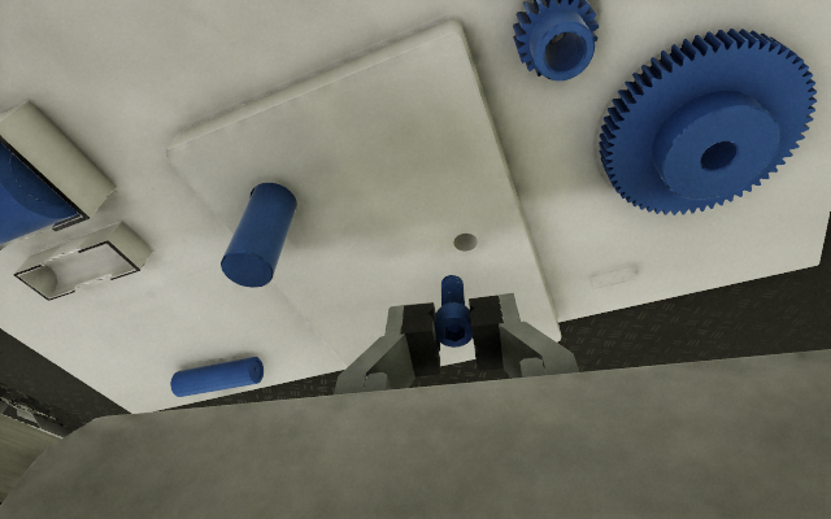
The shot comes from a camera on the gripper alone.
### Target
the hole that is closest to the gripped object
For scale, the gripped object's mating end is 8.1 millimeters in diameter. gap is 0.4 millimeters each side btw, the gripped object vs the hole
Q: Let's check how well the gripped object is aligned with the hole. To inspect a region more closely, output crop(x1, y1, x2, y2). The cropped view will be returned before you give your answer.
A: crop(350, 200, 520, 370)
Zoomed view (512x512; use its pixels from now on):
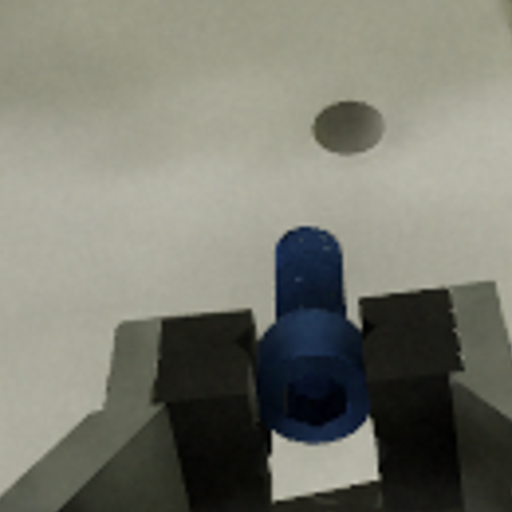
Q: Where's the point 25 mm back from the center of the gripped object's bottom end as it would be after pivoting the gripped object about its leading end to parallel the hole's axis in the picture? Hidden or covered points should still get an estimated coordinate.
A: (314, 415)
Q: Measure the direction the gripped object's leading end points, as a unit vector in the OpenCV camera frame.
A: [0.04, -0.52, 0.85]
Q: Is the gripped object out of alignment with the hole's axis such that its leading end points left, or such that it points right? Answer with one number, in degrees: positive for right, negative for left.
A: -1
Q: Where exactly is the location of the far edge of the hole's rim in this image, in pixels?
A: (349, 155)
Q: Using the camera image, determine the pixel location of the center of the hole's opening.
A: (348, 129)
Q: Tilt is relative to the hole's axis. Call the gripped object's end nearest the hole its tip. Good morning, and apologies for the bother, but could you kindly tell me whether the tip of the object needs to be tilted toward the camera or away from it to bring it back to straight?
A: Toward
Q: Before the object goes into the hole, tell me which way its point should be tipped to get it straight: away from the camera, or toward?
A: Toward
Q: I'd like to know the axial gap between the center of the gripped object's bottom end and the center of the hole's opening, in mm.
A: 17 mm
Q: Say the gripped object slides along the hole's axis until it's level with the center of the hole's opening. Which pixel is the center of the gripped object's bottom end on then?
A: (304, 159)
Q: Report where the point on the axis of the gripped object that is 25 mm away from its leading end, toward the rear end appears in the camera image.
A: (314, 382)
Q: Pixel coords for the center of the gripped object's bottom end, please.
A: (308, 251)
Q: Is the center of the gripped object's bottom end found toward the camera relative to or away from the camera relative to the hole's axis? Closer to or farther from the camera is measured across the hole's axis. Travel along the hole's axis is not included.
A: Away
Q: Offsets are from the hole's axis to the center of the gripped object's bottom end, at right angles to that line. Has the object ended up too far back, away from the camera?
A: Yes
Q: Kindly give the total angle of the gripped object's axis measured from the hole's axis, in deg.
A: 12°
